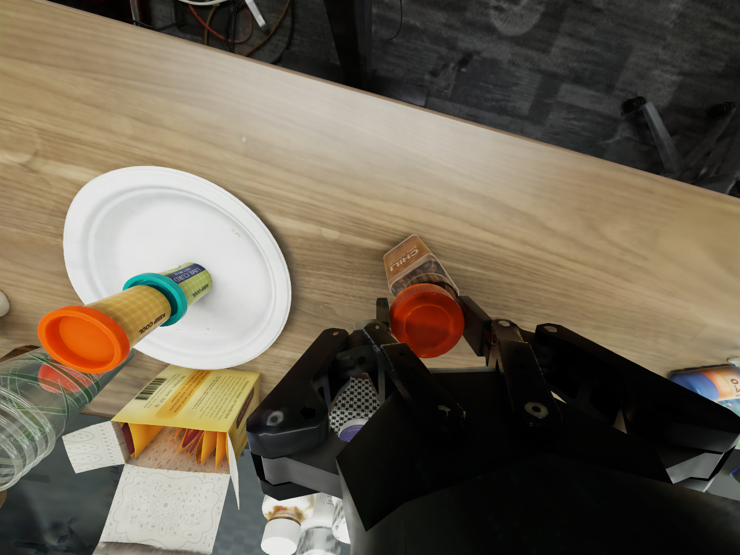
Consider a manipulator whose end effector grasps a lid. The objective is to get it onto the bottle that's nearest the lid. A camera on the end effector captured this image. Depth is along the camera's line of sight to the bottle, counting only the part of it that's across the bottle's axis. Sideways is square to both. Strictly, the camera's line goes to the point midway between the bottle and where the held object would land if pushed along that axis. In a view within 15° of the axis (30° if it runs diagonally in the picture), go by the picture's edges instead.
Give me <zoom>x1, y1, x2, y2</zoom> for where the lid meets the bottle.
<zoom>360, 240, 480, 360</zoom>
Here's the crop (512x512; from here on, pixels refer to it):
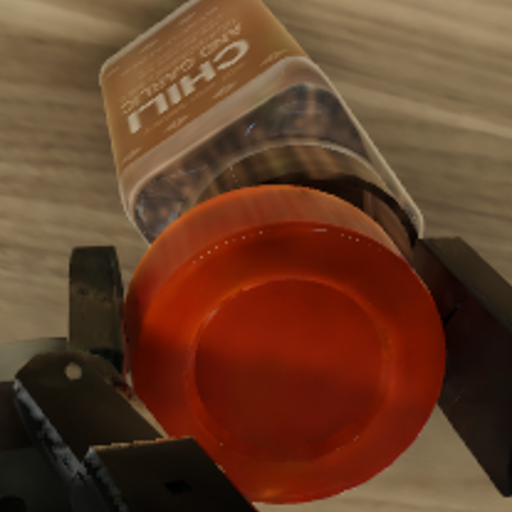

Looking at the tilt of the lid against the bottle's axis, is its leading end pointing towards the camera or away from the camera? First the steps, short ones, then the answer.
If it were straight, the lid would be seen about 32° from end-on
It's seen about 27° from end-on
Its back end leans 32 - 27 = 5° towards the camera, so its leading end points away from the camera
Final answer: away

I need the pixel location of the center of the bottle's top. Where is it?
[305, 278]

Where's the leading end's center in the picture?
[267, 322]

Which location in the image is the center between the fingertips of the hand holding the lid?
[258, 291]

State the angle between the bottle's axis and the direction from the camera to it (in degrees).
31

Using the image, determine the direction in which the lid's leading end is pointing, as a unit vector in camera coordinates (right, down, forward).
[0.02, -0.27, 0.96]

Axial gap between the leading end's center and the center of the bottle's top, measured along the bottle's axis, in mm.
8.3 mm
